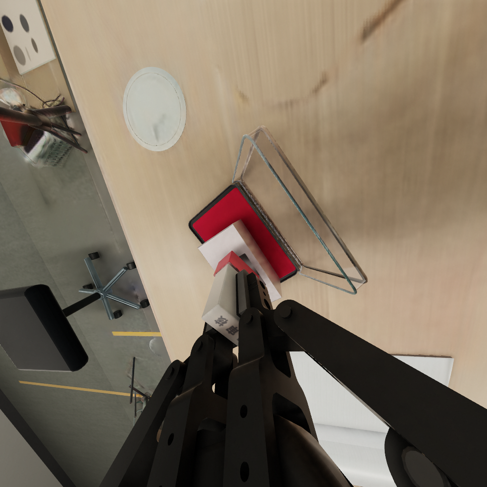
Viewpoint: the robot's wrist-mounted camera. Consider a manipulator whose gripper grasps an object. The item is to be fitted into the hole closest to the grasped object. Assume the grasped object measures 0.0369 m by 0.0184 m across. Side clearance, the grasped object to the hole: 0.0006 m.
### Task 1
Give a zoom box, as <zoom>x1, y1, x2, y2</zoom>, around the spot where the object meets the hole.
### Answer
<zoom>160, 200, 320, 360</zoom>
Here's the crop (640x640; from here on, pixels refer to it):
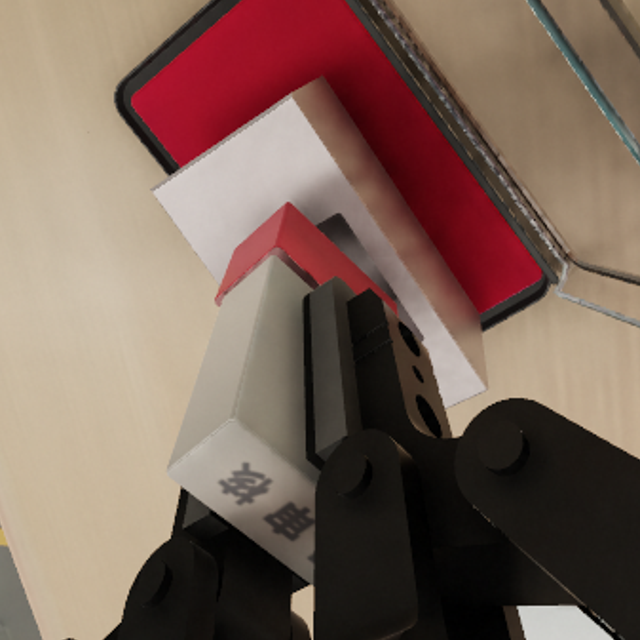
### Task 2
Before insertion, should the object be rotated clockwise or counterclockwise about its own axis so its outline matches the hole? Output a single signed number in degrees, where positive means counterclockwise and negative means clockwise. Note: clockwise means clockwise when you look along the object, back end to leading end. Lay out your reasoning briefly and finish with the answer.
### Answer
Across its leading end, its midline runs from [260, 225] to [369, 327]
Matched to the hole, that would run from [269, 218] to [360, 333]
So it's rolled about 9° counterclockwise
So: -9
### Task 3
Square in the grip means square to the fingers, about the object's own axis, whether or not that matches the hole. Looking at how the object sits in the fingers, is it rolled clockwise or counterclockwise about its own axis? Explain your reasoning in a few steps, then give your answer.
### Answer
Across its leading end, its midline runs from [260, 225] to [369, 327]
Square in the fingers, that would run from [267, 219] to [362, 332]
So it's rolled about 7° counterclockwise
So: Counterclockwise
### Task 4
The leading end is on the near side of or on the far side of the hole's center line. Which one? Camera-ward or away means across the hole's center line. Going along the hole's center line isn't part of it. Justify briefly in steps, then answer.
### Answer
Leading end at [316, 278], hole at [349, 295]
Gap along the axis ≈ 4.9 mm
Pushed straight in, it lands at [320, 269]
Its miss has a component of 12.8 px to the near side
Scale that way ≈ 3.73 px/mm
Offset = 12.8 / 3.73 = 3.4 mm
So: Near side
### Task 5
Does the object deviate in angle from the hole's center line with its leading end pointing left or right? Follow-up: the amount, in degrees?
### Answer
9° left
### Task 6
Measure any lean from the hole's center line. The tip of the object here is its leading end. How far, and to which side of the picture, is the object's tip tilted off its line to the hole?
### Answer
9° to the left
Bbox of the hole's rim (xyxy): [274, 211, 426, 372]
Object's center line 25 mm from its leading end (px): [309, 342]
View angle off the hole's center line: 28°
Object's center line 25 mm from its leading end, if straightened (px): [291, 332]
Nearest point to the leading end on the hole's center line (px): [346, 304]
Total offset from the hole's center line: 9.5 mm
